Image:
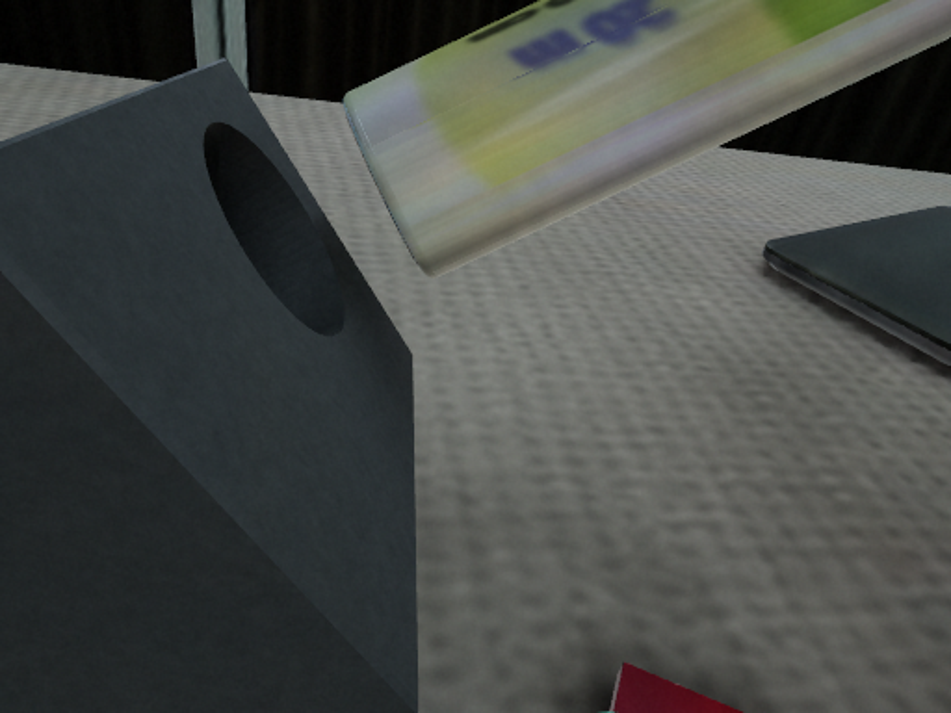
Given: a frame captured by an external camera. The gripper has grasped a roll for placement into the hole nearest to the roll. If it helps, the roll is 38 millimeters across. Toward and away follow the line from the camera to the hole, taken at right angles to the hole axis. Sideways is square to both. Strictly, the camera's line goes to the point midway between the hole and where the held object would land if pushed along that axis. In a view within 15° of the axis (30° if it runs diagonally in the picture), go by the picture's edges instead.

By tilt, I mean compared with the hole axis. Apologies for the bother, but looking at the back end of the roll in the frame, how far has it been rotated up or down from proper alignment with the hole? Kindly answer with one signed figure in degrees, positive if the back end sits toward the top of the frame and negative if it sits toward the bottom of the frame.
-2°
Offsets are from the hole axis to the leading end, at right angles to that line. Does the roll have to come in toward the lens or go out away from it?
in
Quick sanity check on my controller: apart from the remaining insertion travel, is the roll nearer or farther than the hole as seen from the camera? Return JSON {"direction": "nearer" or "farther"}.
{"direction": "farther"}
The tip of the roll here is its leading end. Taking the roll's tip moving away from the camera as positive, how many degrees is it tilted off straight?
-6°
